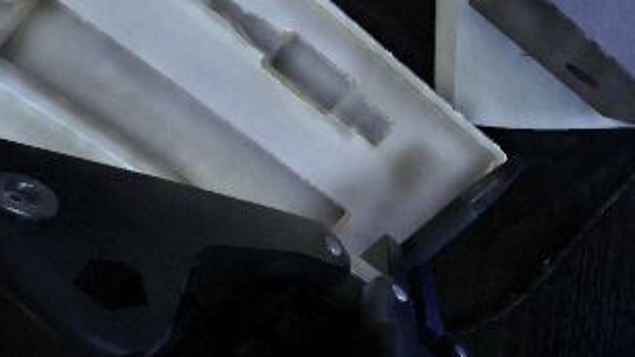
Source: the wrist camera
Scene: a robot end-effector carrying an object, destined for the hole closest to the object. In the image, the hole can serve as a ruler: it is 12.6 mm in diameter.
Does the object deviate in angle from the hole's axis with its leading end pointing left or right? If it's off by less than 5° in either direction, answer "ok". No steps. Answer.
right
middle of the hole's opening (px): (582, 76)
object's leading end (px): (521, 159)
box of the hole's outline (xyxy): [565, 63, 599, 88]
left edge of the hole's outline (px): (565, 64)
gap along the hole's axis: 32.0 mm
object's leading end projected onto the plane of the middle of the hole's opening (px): (582, 78)
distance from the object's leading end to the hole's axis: 1.7 mm
